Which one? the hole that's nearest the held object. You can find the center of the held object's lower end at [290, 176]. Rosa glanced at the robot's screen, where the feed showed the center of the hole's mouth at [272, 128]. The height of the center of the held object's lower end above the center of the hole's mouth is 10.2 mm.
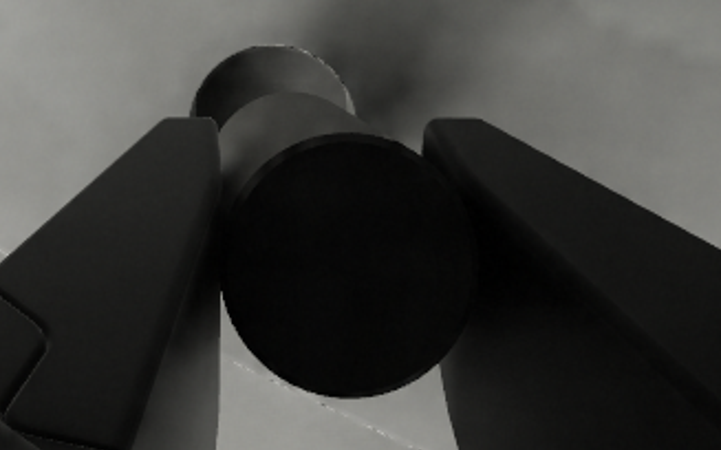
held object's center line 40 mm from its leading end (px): [334, 242]
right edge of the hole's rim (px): [356, 128]
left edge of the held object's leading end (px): [206, 176]
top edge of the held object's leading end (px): [290, 91]
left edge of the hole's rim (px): [189, 127]
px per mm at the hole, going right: 9.8
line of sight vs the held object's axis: 7°
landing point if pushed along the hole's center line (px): [288, 154]
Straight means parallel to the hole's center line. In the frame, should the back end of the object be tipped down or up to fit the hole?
down
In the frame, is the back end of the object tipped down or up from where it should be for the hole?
up
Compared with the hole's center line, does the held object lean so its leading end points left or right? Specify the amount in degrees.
left, 3°
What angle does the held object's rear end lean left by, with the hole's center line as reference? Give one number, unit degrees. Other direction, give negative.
-3
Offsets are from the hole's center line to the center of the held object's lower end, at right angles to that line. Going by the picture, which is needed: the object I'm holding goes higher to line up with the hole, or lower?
higher
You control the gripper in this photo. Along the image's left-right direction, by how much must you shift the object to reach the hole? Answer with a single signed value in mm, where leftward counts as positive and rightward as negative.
+1.6 mm
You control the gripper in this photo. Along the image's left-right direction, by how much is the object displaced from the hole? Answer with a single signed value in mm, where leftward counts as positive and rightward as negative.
-1.6 mm
